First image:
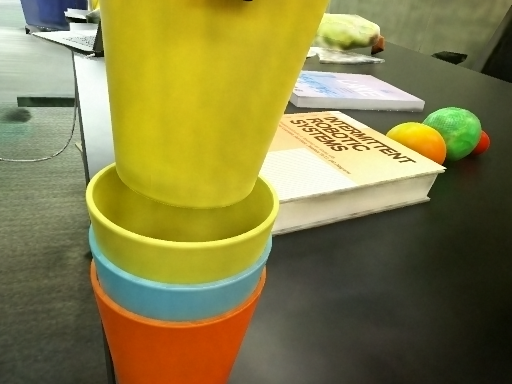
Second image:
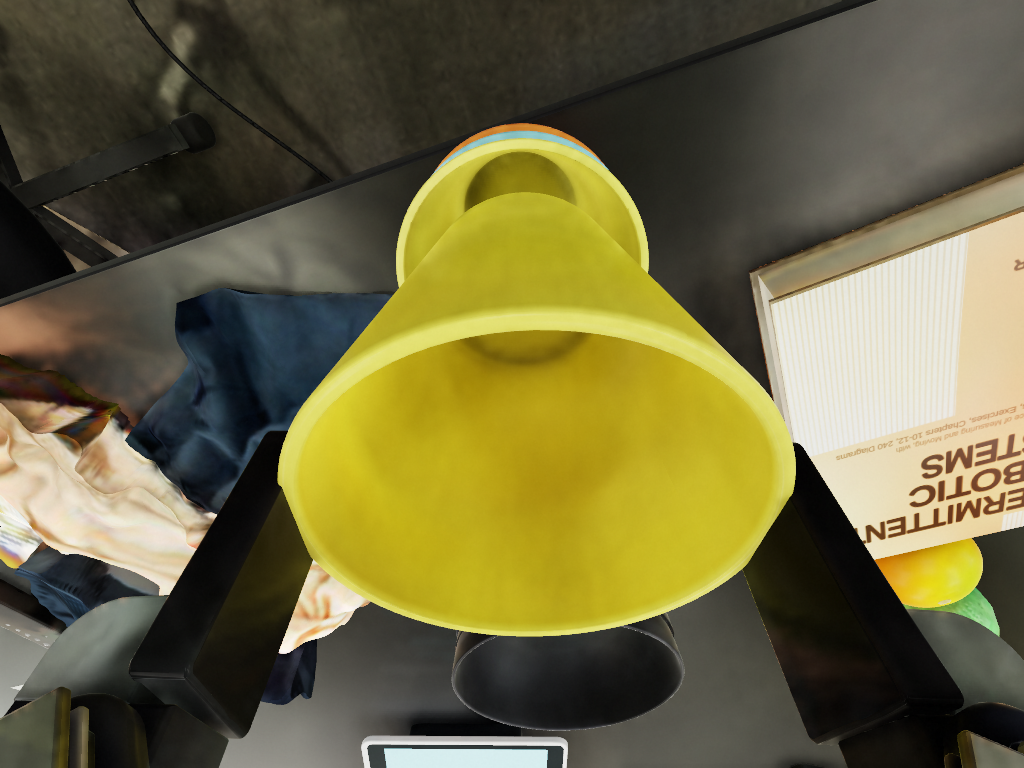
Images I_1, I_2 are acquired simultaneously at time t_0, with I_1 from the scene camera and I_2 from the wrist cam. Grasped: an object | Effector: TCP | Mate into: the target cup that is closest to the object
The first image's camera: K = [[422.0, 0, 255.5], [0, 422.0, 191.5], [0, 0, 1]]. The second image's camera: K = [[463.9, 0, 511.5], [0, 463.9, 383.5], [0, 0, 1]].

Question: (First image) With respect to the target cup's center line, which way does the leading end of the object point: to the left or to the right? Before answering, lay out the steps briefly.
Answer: Leading end at (186, 175)
50 mm back along its center line: (205, 51)
If it were straight, that would be at (195, 50)
The difference has a component of 10.1 px to the right
At about 2.83 px/mm, that's 10.1 / 2.83 = 3.6 mm
Its tail end leans asin(3.6 / 50) = 4° that way, so its leading end points to the left
=> Left

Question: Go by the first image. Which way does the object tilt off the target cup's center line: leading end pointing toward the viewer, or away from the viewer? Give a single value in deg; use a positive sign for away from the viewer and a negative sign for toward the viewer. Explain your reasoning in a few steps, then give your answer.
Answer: If it were straight, the object would be seen about 63° from end-on
It's seen about 63° from end-on
Its tail end leans 63 - 63 = 0°
=> 0
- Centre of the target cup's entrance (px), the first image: (186, 189)
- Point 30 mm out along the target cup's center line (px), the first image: (191, 121)
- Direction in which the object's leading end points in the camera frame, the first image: [-0.21, 0.87, 0.46]
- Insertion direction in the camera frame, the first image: [-0.14, 0.87, 0.47]
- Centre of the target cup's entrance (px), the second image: (521, 279)
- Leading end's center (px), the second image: (523, 286)
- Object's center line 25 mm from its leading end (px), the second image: (525, 330)
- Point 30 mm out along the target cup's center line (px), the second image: (522, 323)
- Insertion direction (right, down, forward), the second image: [0.01, -0.56, 0.83]
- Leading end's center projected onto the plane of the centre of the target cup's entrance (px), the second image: (523, 278)
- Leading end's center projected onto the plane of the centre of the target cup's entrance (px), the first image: (185, 189)

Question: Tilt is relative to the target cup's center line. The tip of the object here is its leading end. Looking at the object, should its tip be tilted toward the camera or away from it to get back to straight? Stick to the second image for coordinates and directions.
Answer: away

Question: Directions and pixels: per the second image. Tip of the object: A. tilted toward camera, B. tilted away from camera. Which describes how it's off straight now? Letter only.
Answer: A
